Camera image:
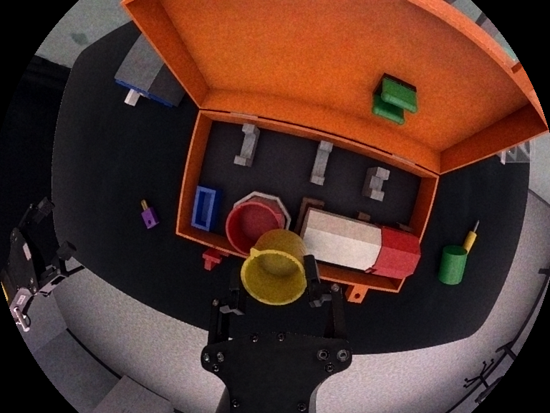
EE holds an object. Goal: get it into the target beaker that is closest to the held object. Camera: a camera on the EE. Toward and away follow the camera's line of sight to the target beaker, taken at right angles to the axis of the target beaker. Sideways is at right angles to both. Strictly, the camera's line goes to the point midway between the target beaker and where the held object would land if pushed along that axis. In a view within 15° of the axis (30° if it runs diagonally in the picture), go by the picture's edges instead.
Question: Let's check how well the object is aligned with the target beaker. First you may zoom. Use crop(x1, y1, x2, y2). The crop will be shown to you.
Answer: crop(200, 160, 360, 320)
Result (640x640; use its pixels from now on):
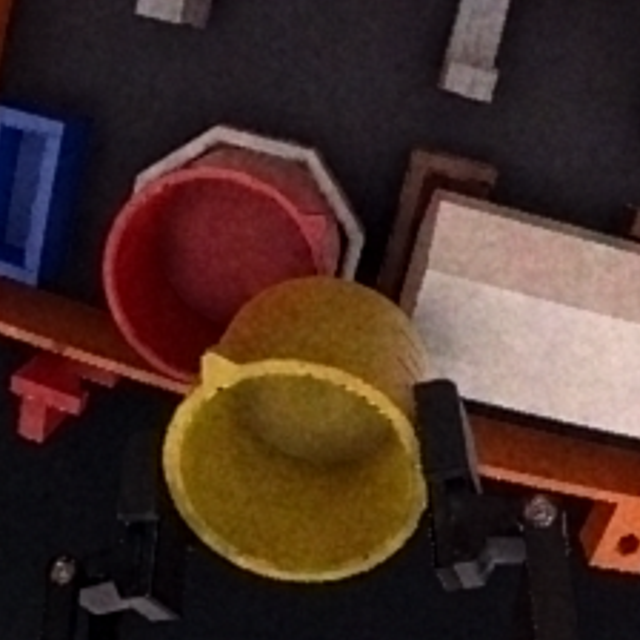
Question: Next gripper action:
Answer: Tilt the object's back end 4° towards the camera, pivoting on its leading end. Move the object 33 mm left and 3 mm towards the camera. Then push it straight in.
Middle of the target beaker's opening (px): [210, 281]
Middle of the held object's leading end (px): [323, 375]
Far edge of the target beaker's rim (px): [170, 366]
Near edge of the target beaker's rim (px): [255, 188]
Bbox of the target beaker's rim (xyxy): [112, 177, 315, 379]
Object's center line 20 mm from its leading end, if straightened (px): [313, 412]
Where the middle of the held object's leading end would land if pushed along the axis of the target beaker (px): [328, 354]
